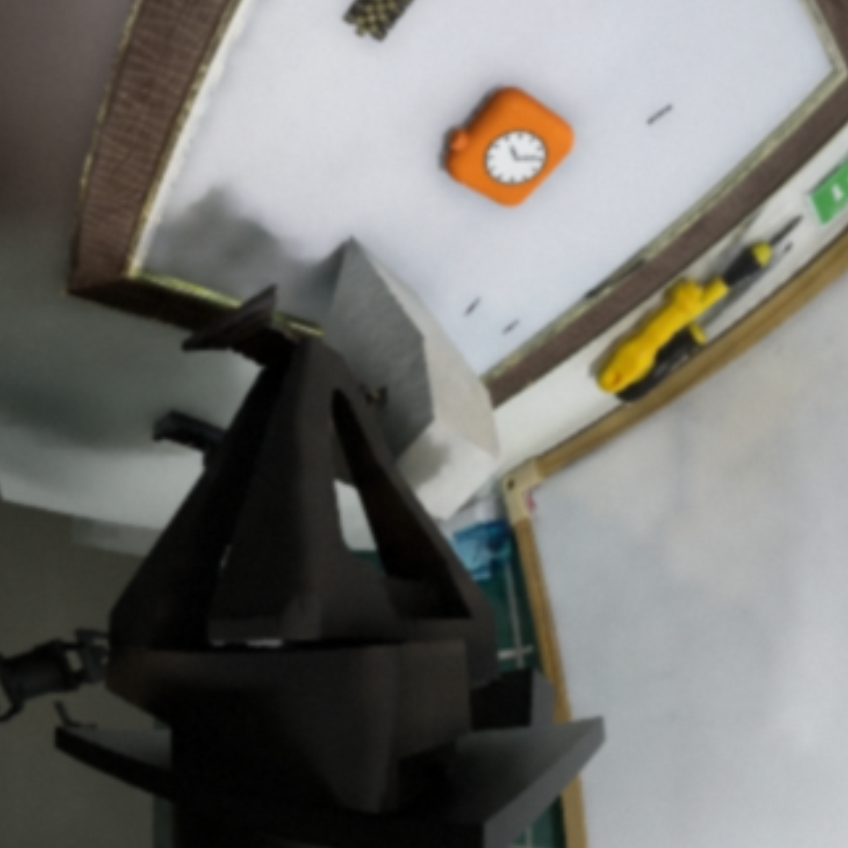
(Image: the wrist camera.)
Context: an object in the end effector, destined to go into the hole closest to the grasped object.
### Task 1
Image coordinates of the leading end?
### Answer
x=364, y=405
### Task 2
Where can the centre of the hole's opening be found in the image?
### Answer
x=363, y=405
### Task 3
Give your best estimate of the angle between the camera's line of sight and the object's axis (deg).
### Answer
44
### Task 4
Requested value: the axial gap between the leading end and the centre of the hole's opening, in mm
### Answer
3.2
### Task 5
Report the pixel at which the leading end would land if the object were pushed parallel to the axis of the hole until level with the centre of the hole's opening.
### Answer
x=370, y=408
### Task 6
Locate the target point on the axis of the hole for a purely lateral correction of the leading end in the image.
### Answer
x=357, y=402
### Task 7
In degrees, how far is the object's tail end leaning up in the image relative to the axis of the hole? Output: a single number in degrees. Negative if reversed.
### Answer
+1
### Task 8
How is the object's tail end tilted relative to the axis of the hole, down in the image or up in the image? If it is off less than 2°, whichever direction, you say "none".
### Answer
none
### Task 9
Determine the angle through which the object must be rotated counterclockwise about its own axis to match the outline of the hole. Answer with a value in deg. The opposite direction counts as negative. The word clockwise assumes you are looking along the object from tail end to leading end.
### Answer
+1
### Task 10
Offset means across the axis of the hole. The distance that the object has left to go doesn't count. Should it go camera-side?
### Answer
No.
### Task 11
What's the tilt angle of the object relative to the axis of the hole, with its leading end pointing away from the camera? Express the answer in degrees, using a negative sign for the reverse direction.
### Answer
+1
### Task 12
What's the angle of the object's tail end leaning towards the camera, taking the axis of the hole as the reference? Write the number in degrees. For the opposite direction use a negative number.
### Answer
+1
